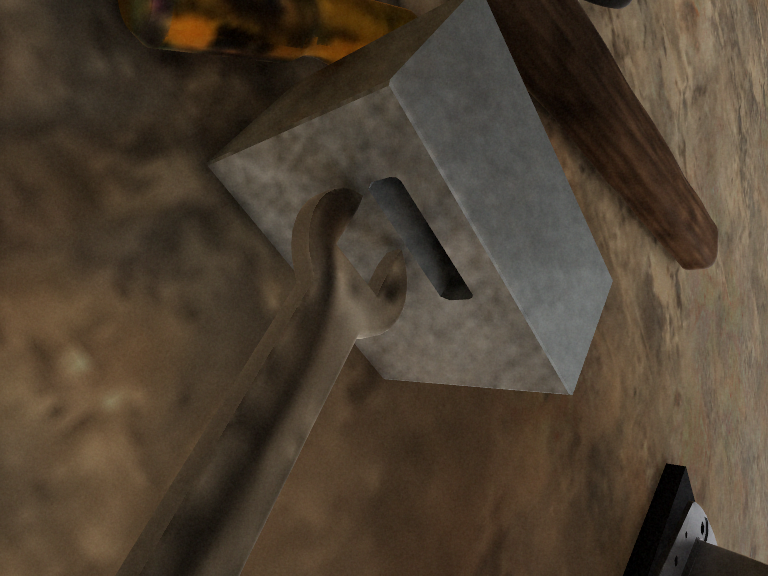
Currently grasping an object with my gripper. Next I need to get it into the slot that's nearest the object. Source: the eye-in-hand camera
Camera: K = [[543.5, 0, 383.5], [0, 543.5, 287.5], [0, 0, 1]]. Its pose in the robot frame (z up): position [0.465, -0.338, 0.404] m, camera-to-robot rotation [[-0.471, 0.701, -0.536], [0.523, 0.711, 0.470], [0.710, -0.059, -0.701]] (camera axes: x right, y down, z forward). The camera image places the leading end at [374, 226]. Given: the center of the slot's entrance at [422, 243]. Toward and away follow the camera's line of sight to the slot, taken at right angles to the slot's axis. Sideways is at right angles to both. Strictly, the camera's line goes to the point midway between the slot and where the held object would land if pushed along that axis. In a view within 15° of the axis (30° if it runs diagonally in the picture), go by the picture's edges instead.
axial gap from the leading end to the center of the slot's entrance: 1.1 mm
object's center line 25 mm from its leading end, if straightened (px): [310, 311]
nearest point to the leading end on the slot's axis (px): [420, 247]
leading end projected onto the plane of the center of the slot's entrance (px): [377, 222]
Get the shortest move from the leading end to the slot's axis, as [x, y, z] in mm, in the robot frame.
[0.0, 7.3, 8.0]
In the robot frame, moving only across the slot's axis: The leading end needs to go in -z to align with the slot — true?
no
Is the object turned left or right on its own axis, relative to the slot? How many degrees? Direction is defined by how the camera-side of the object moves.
1 deg left
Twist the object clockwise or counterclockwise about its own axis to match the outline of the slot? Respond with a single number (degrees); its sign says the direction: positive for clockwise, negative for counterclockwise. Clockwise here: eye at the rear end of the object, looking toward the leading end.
1
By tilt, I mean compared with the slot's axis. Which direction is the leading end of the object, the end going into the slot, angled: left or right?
left
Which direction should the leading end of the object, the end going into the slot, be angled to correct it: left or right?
right
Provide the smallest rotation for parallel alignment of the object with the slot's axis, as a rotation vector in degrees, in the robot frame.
[0, 13, 0]
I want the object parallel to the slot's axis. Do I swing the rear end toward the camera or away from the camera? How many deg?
11 deg away
